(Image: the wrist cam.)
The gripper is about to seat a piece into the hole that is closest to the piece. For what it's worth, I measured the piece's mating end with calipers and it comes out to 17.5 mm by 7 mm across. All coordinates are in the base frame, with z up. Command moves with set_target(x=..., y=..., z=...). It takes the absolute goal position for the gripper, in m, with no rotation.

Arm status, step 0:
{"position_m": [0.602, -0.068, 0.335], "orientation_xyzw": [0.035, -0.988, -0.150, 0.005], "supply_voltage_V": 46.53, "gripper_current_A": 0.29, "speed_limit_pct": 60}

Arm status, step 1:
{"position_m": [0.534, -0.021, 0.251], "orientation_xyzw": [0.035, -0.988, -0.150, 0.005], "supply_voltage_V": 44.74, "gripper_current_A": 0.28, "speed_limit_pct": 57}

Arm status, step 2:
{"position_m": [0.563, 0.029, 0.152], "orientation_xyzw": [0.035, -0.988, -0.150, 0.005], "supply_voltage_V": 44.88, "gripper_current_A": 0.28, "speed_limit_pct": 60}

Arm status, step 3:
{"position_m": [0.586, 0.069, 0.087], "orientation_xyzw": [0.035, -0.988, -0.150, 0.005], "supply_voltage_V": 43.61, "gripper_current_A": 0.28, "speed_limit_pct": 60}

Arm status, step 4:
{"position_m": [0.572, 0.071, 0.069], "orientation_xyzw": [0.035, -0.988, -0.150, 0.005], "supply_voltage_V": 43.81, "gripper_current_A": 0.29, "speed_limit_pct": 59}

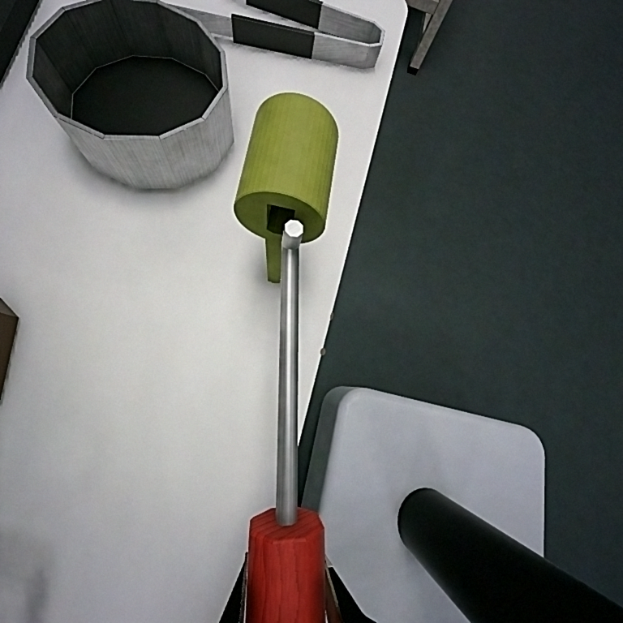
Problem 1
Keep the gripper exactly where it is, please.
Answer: set_target(x=0.572, y=0.071, z=0.069)
